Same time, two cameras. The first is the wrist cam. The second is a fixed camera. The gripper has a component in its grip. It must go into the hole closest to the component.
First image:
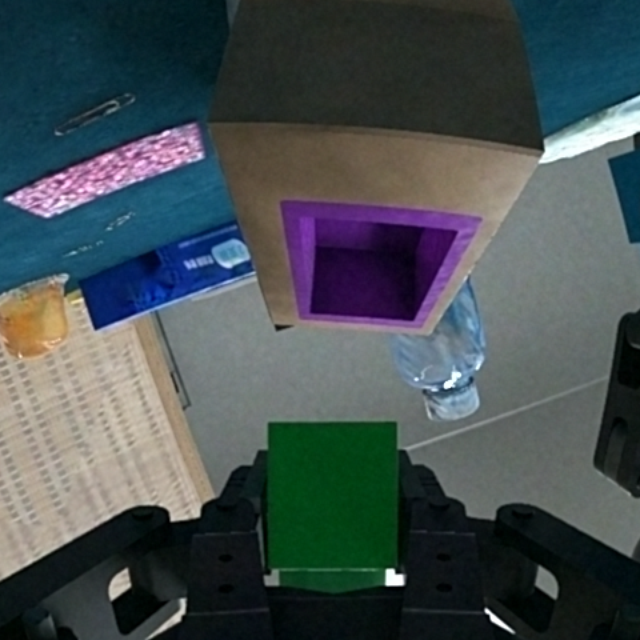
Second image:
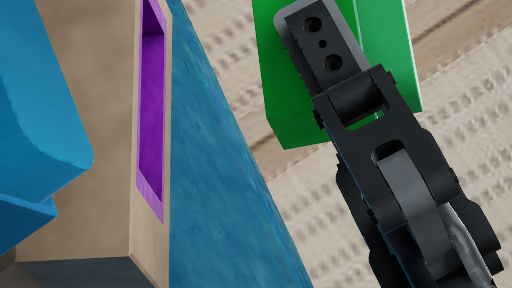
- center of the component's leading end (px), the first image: [331, 423]
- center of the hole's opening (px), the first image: [369, 279]
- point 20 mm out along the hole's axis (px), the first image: [365, 348]
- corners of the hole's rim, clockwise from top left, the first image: [299, 217], [459, 230], [413, 321], [309, 313]
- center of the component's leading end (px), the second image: [265, 56]
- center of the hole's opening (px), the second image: [152, 97]
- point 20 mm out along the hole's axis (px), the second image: [208, 93]
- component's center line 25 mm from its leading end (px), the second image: [333, 42]
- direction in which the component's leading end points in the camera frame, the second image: [-0.97, 0.18, 0.16]
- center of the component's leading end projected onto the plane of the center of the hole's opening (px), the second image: [157, 64]
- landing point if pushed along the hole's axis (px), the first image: [340, 298]
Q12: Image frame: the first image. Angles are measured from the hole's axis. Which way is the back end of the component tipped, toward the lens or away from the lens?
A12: Away from the lens
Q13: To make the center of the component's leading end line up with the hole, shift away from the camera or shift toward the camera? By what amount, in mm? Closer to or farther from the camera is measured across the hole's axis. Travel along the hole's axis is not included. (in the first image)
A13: toward, 16.0 mm
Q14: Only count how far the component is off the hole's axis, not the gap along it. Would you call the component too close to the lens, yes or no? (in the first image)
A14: No
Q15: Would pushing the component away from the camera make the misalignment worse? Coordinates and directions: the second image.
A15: Yes
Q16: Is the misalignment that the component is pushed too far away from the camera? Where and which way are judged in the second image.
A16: Yes
